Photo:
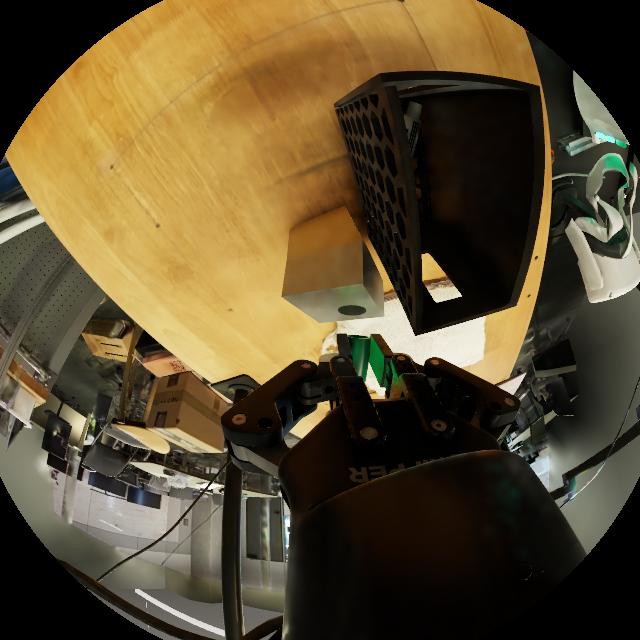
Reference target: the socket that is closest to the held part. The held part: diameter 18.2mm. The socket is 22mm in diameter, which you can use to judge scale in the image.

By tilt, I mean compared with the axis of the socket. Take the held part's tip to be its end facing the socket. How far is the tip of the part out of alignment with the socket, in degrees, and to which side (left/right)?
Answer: 4 degrees, right

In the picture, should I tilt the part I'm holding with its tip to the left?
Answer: Yes
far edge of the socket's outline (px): (352, 315)

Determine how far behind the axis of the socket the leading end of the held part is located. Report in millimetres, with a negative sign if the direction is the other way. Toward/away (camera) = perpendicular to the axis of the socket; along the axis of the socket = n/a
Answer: -7.9

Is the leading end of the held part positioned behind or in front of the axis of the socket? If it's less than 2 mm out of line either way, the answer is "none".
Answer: in front
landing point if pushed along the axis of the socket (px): (358, 306)
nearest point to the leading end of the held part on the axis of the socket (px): (351, 339)

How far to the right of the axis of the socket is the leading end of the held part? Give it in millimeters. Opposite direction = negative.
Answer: 5.0

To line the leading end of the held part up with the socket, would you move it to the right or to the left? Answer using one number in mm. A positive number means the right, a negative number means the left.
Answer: -5.0
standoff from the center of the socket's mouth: 22.7 mm
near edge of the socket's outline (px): (351, 305)

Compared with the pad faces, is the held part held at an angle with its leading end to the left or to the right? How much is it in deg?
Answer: 3° right
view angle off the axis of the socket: 68°
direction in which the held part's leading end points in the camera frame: [0.07, -0.99, -0.08]
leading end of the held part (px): (358, 336)
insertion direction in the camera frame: [0.06, -0.94, 0.33]

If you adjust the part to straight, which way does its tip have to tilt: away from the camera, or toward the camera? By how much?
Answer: Away from the camera, 23 degrees
